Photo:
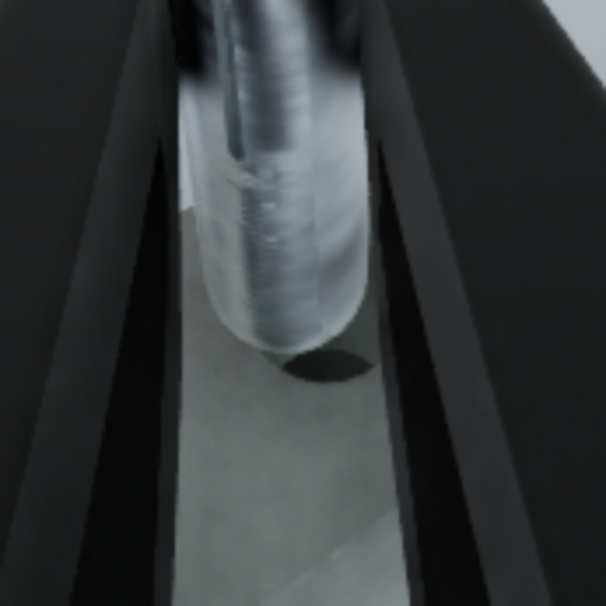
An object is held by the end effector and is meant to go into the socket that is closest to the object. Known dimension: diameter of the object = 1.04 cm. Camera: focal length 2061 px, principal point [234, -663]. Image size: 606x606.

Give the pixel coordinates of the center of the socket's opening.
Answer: [324, 292]
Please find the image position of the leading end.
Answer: [285, 266]
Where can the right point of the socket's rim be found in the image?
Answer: [409, 289]
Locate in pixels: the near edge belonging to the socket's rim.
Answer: [329, 383]
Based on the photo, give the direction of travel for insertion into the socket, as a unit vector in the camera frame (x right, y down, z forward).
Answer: [0.04, 0.71, 0.71]
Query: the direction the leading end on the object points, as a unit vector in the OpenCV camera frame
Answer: [0.05, 0.71, 0.71]
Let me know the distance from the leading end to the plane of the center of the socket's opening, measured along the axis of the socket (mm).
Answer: 14.3 mm
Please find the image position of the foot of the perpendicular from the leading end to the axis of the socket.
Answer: [322, 208]
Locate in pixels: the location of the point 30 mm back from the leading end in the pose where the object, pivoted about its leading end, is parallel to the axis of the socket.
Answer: [272, 48]
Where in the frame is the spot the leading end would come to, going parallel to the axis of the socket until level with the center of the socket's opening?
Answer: [291, 347]
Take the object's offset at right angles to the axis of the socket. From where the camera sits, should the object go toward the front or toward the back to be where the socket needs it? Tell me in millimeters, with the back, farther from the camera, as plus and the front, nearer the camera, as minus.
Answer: +3.6 mm
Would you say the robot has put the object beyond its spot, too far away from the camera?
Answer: No
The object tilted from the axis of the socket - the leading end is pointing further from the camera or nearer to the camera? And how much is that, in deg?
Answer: 0°
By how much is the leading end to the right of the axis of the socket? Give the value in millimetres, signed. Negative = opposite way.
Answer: -2.5
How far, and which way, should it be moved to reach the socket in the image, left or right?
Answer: 2.5 mm right
